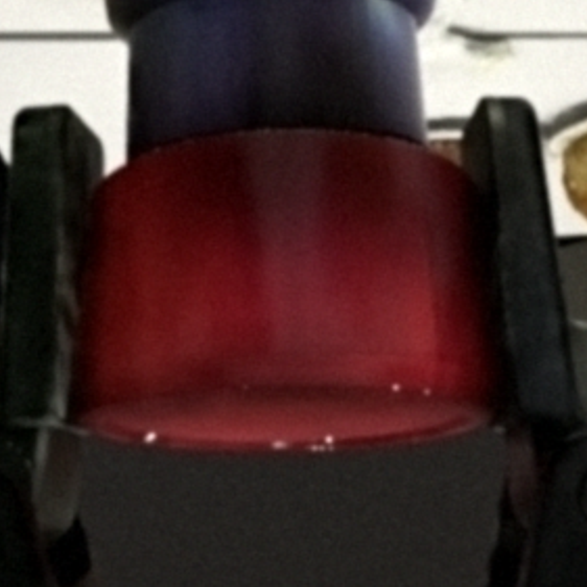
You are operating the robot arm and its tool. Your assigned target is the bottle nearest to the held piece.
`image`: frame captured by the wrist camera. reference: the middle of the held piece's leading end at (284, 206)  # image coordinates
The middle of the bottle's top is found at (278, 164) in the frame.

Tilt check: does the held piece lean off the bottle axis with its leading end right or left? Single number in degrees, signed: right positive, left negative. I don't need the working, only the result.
3

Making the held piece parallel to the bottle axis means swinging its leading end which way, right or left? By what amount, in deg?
left, 3°

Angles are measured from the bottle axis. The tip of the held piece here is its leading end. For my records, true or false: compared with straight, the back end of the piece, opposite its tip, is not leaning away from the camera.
True

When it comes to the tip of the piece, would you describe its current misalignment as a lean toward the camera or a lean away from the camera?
Away
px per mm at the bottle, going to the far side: 1.5
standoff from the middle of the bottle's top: 5.7 mm
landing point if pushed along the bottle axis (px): (282, 164)
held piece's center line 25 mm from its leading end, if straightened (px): (295, 406)
